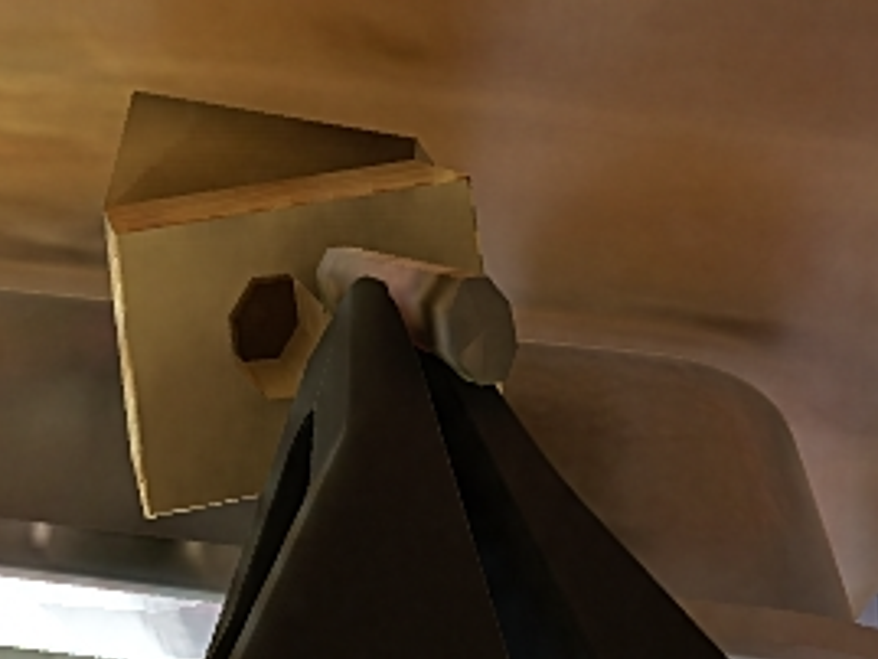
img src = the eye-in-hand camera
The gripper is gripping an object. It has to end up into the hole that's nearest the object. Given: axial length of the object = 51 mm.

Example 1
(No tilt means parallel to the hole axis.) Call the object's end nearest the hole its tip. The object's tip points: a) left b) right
a
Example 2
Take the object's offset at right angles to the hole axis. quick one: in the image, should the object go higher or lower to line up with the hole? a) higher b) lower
b
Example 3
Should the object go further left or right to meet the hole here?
left
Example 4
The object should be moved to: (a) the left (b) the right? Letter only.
a
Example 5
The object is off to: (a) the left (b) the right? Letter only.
b
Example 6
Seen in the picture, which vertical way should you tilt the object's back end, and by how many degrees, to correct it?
Down, 4°
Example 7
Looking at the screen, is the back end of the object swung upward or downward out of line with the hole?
upward
